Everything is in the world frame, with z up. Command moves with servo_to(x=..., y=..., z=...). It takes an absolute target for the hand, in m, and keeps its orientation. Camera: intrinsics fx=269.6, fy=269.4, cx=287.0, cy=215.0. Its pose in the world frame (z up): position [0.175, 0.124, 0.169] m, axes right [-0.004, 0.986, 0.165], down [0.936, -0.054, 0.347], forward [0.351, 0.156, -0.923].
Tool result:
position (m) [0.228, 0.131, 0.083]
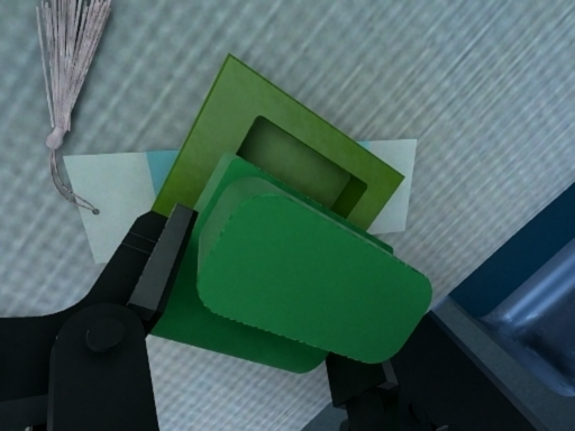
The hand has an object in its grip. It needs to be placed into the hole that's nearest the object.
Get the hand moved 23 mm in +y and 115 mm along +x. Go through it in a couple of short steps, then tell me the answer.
Now at [0.228, 0.131, 0.083]
Move by [0.115, 0.023, 0.000]
x: 0.228 + 0.115 = 0.343
y: 0.131 + 0.023 = 0.154
z: 0.083 + 0.000 = 0.083
Answer: servo_to(x=0.343, y=0.154, z=0.083)
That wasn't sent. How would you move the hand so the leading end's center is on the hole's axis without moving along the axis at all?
servo_to(x=0.217, y=0.146, z=0.083)
